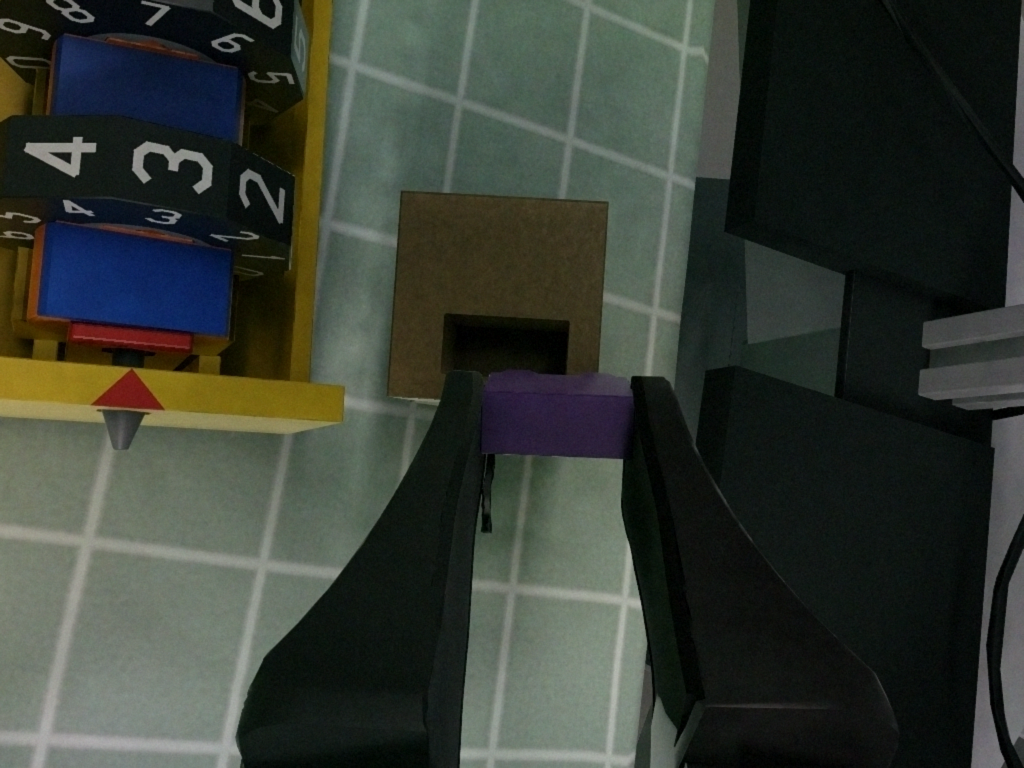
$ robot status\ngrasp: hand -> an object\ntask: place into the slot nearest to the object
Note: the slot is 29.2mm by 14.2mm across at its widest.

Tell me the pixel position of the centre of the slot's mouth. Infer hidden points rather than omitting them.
(504, 347)
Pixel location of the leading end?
(557, 379)
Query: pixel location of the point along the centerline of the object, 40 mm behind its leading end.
(557, 416)
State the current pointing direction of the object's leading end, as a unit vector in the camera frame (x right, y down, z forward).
[0.05, -0.17, 0.98]
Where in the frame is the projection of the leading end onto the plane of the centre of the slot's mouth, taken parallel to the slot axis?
(557, 381)
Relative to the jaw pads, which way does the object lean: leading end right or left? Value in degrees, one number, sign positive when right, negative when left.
0
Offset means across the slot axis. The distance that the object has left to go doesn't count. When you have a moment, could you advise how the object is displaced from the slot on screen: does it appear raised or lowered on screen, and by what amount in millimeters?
Lowered, 8 mm
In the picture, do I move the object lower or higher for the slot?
Move it higher in the picture.
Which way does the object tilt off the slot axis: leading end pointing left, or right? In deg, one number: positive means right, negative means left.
0
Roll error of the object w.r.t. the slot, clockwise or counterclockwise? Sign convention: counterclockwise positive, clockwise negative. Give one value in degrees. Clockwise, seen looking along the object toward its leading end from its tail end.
1
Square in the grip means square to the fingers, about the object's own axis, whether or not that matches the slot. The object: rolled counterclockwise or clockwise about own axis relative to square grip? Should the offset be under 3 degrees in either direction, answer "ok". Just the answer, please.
ok
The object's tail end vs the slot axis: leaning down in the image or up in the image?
Down
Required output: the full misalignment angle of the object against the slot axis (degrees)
12 degrees
